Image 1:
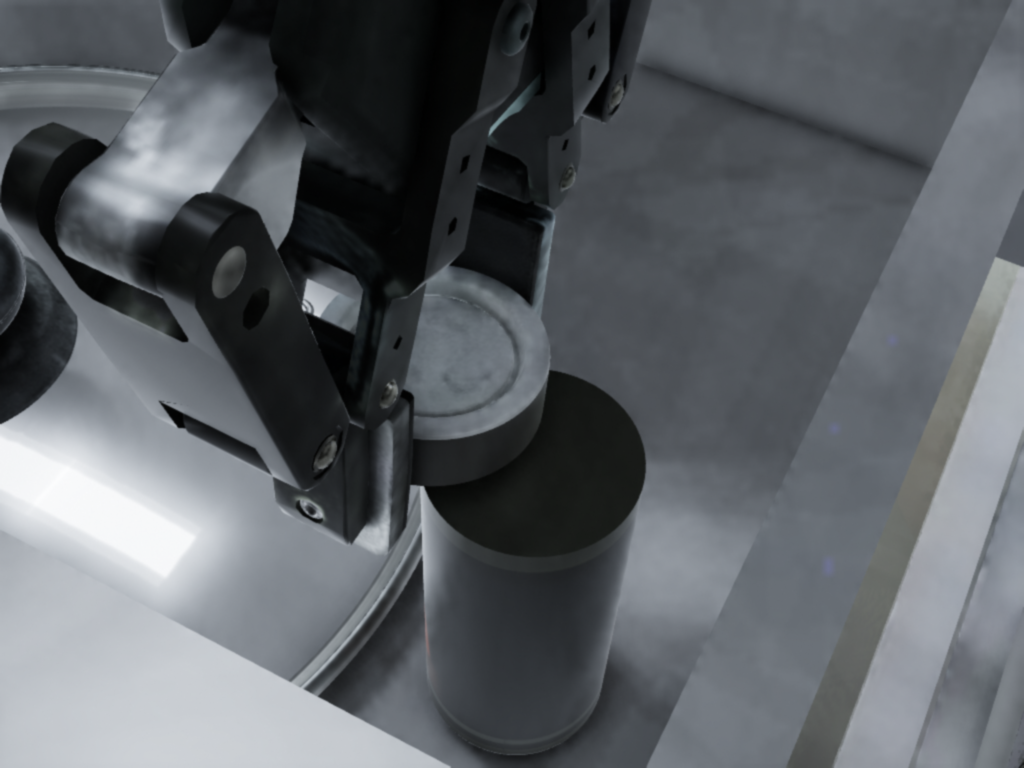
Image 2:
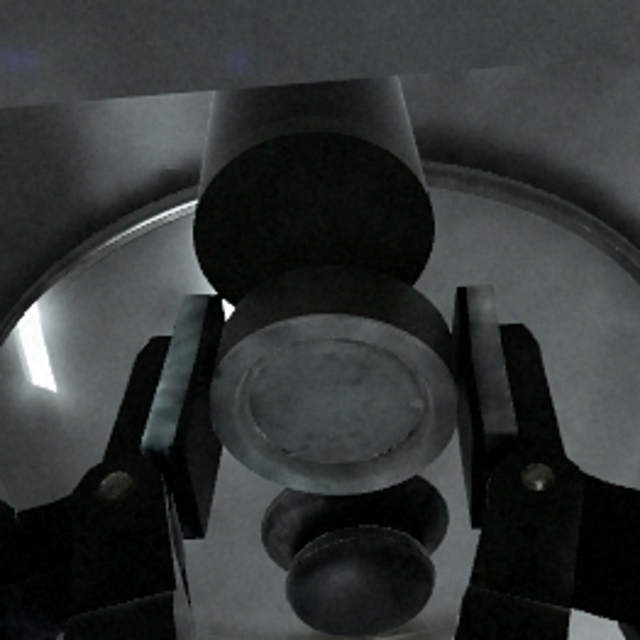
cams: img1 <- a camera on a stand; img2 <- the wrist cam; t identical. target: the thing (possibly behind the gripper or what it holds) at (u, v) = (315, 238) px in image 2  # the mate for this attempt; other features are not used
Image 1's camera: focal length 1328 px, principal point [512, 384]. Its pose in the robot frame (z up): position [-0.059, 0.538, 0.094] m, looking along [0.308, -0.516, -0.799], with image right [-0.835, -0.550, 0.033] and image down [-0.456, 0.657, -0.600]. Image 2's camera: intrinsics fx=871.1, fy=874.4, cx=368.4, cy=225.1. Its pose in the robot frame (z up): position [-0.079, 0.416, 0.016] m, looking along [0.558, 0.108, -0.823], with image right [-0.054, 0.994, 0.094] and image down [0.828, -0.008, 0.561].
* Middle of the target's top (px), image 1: [532, 457]
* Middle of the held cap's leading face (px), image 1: [429, 395]
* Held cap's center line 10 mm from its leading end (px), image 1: [431, 356]
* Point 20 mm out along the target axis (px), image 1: [538, 391]
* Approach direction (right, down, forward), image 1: [-0.03, 0.60, 0.80]
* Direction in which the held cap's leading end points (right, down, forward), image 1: [-0.08, 0.67, 0.74]
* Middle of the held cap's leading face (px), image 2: [337, 358]
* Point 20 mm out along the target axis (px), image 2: [321, 316]
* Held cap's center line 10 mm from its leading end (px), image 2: [335, 400]
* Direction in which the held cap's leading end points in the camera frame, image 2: [0.01, -0.57, 0.82]
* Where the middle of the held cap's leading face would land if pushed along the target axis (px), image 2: [334, 328]
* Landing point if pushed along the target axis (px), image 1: [430, 420]
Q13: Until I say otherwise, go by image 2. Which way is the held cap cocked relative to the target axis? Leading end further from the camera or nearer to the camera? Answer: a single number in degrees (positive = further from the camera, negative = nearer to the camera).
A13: -0.1
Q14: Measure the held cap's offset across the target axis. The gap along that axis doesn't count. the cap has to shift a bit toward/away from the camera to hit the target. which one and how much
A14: toward, 20.0 mm
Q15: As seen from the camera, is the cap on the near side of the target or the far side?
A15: far
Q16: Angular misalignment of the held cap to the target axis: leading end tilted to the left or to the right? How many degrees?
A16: Right, 5.8°
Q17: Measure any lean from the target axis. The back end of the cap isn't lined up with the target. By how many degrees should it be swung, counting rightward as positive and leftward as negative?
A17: +5.8°
